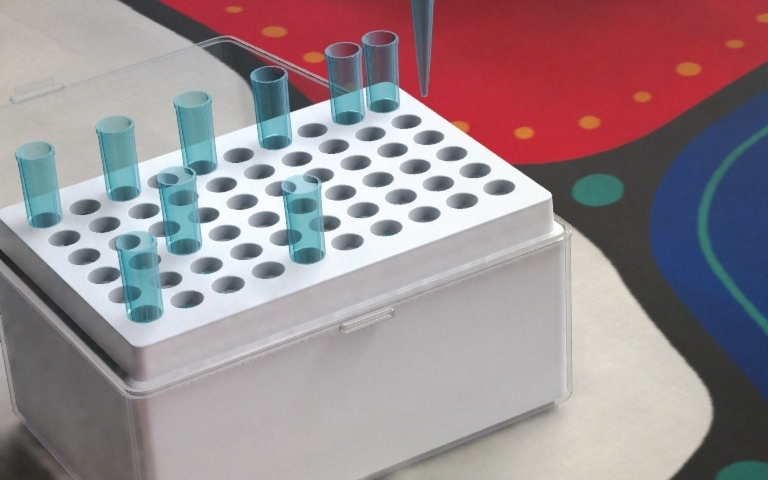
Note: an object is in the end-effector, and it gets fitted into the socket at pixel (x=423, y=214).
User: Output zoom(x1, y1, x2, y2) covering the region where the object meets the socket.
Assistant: zoom(260, 0, 630, 370)
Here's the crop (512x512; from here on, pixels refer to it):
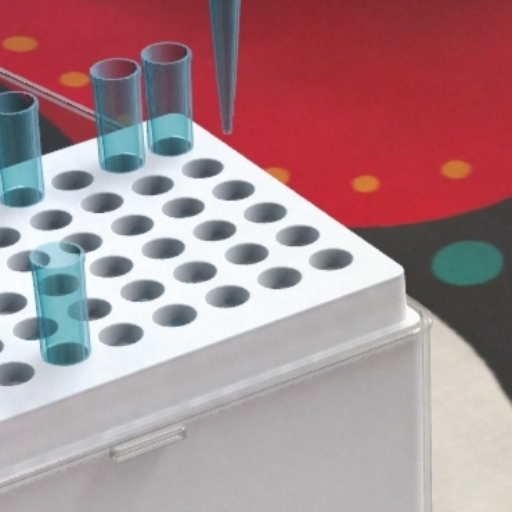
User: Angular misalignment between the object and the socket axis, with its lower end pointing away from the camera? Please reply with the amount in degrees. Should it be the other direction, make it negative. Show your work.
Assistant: If it were straight, the object would be seen about 63° from end-on
It's seen about 65° from end-on
Its top leans 65 - 63 = 2° further from the camera, so its lower end points nearer to the camera
Final answer: -2
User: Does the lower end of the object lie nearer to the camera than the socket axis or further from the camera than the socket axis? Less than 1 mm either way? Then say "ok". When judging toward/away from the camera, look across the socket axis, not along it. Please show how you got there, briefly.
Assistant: Lower end at (227, 132), socket at (226, 296)
Gap along the axis ≈ 29.4 mm
Pushed straight in, it lands at (237, 285)
Its miss has a component of 10.3 px further from the camera
Scale that way ≈ 2.9 px/mm
Offset = 10.3 / 2.9 = 3.6 mm
Final answer: further
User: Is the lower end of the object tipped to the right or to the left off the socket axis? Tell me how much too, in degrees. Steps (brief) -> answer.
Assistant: Lower end at (227, 132)
20 mm back along its center line: (224, 21)
If it were straight, that would be at (220, 24)
The difference has a component of 4.7 px to the right
At about 6.08 px/mm, that's 4.7 / 6.08 = 0.8 mm
Its top leans asin(0.8 / 20) = 2° that way, so its lower end points to the left
Final answer: 2° left
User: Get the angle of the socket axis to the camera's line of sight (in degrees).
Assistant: 60
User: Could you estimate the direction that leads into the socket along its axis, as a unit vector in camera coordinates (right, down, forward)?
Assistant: [0.06, 0.86, 0.50]
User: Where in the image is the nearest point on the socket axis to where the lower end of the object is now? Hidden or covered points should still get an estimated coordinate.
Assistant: (216, 142)
